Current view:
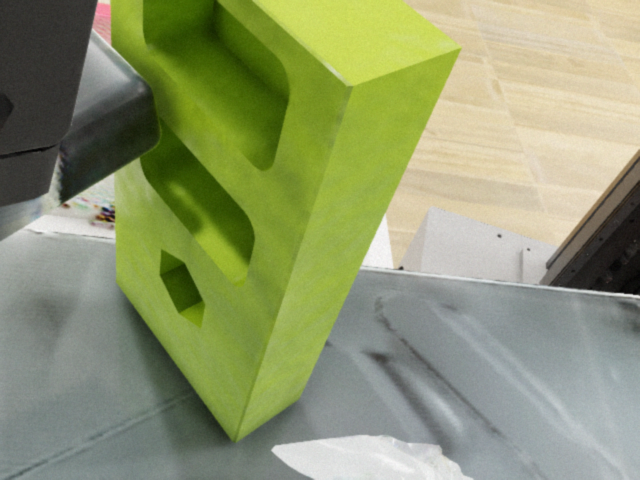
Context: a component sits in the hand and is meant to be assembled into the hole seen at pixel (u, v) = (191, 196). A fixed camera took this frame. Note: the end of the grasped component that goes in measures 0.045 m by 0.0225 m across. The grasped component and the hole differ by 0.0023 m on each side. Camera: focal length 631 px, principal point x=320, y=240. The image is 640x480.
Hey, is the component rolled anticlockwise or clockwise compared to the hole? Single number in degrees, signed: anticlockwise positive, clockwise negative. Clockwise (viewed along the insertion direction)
-2
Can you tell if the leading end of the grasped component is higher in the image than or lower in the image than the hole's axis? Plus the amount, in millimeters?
36.8 mm higher
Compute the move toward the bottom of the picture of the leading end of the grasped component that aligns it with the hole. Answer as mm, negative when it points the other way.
36.8
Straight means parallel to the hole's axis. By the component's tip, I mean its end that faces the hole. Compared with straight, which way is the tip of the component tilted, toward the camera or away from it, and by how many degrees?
Toward the camera, 7°
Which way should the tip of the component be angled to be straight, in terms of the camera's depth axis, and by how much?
Away from the camera, 7°
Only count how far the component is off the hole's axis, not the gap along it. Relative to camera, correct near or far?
Near
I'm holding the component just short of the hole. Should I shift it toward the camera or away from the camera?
I should shift it toward the camera.
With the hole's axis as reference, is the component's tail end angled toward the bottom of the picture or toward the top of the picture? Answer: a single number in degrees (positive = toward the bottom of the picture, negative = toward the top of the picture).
12
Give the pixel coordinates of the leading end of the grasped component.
x=112, y=63
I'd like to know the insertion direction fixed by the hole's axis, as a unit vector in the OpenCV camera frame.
[0.74, -0.39, 0.55]
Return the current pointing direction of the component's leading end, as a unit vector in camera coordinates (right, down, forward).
[0.73, -0.56, 0.40]
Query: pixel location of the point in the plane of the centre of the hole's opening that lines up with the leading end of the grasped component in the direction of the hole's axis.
x=123, y=61
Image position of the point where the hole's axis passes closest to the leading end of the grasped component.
x=181, y=200
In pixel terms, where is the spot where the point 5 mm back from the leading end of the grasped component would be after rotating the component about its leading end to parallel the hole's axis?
x=93, y=68
